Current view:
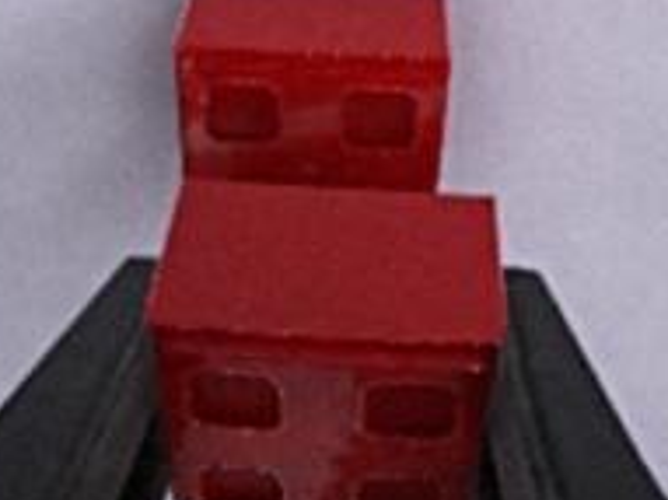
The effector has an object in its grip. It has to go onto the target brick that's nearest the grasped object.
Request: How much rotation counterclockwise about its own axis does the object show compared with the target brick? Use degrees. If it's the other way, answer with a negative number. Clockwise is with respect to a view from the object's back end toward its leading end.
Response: 0
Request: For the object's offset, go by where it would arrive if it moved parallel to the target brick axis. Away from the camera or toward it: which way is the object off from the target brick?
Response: away
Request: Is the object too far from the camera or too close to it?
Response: Too far from the camera, by 3.1 mm.
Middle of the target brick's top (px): (308, 170)
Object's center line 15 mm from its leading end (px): (324, 405)
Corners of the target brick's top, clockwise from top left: (180, 63), (441, 76), (422, 261), (194, 248)
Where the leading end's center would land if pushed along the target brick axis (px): (341, 192)
